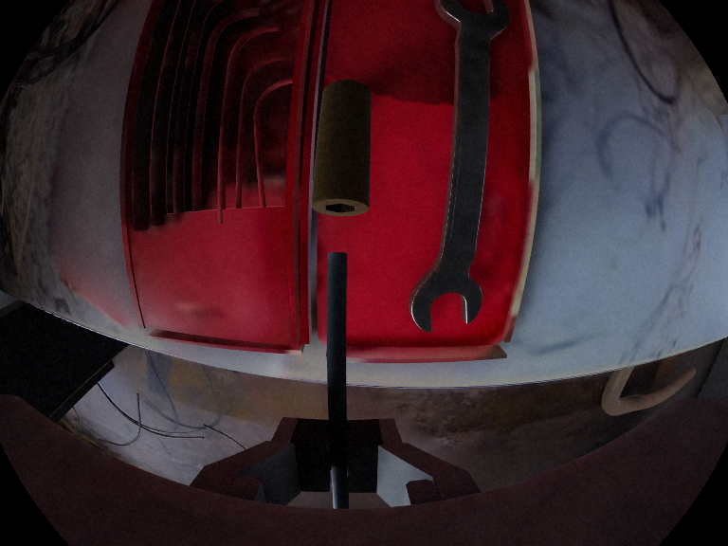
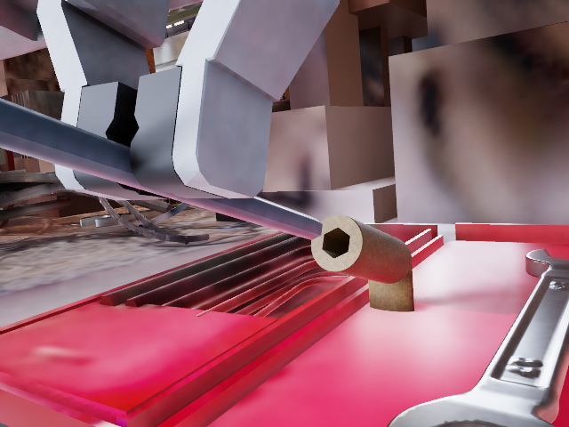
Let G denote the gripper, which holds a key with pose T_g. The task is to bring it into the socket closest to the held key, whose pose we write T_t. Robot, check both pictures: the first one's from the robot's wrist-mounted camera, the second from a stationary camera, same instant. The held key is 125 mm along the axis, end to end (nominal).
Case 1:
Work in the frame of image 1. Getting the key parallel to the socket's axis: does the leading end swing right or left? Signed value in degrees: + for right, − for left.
1

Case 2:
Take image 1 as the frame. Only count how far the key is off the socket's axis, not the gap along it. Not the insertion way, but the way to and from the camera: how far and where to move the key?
2 mm farther from the camera

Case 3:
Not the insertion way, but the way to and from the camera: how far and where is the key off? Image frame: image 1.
2 mm too close to the camera

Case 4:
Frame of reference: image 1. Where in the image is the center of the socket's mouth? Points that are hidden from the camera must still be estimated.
(340, 208)

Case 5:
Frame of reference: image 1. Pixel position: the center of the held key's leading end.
(337, 253)

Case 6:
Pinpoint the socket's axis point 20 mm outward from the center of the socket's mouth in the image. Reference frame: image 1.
(337, 275)

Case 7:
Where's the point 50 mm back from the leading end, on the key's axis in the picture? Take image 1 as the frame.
(338, 420)

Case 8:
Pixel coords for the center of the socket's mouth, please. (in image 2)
(335, 242)

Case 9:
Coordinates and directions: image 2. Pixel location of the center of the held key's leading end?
(313, 229)

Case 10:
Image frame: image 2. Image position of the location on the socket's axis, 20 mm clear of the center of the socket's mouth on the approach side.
(301, 231)

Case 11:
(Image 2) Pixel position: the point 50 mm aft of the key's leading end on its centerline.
(189, 187)

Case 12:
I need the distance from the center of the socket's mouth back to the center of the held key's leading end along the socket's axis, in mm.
14 mm

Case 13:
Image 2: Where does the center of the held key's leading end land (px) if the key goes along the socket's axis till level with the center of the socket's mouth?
(336, 236)

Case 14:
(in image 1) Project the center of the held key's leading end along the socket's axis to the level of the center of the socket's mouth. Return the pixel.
(339, 206)

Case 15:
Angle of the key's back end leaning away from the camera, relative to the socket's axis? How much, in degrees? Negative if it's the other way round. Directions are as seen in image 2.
-2

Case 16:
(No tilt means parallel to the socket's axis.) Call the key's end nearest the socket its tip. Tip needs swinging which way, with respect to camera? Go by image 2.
Toward the camera.
